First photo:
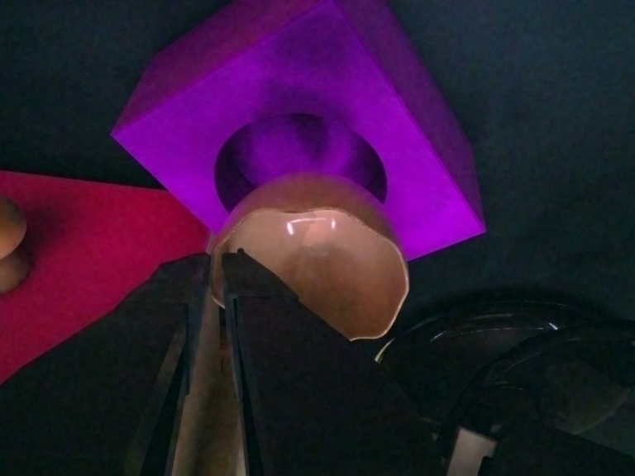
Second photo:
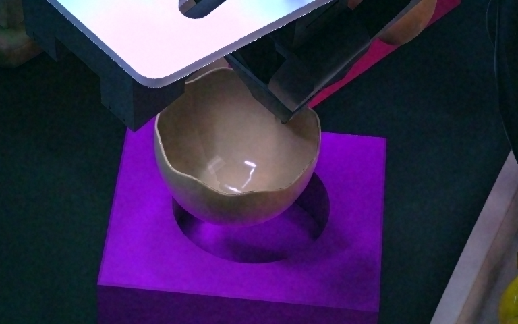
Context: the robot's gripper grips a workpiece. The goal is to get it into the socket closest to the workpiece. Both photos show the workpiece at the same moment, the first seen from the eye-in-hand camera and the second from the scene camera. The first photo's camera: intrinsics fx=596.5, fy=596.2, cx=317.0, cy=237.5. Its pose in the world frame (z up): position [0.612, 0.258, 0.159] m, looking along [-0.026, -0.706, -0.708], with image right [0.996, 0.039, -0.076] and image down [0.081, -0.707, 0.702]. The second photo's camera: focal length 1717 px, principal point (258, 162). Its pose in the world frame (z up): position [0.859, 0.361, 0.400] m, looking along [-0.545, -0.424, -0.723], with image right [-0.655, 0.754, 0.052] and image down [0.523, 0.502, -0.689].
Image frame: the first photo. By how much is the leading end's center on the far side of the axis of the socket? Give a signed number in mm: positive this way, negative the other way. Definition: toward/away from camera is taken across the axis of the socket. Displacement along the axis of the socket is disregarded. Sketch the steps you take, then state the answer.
The first photo: leading end at (317, 207), socket at (300, 187)
The second photo: leading end at (227, 198), socket at (251, 202)
Let g be the gap along the axis, d the offset away from the first photo's camera, and s the offset to the right in the first photo
s ≈ 5.1 mm
In the first photo it looks 4.6 mm out along the axis: 0.65 g + 0.76 d - 0.02 s = 4.6
In the second photo it looks -6.6 mm across the axis (right is positive): -0.74 d - 0.67 s = -6.6
Solving: g = 2.2 mm, d = 4.3 mm
=> 4.3
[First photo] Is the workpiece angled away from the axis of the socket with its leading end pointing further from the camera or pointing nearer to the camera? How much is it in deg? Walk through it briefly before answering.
Leading end at (317, 207)
30 mm back along its center line: (307, 289)
If it were straight, that would be at (306, 296)
The difference has a component of 6.8 px nearer to the camera
At about 2.86 px/mm, that's 6.8 / 2.86 = 2.4 mm
Its back end leans asin(2.4 / 30) = 5° that way, so its leading end points further from the camera
=> 5° further
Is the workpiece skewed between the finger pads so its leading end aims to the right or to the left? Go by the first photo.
Right
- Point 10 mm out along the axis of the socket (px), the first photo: (296, 213)
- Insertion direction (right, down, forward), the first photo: [0.08, -0.70, 0.71]
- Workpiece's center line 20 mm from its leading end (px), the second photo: (235, 151)
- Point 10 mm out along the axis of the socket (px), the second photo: (252, 178)
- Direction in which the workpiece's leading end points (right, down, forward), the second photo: [-0.11, 0.65, 0.75]
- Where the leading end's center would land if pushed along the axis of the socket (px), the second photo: (227, 203)
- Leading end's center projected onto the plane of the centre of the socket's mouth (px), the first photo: (317, 202)
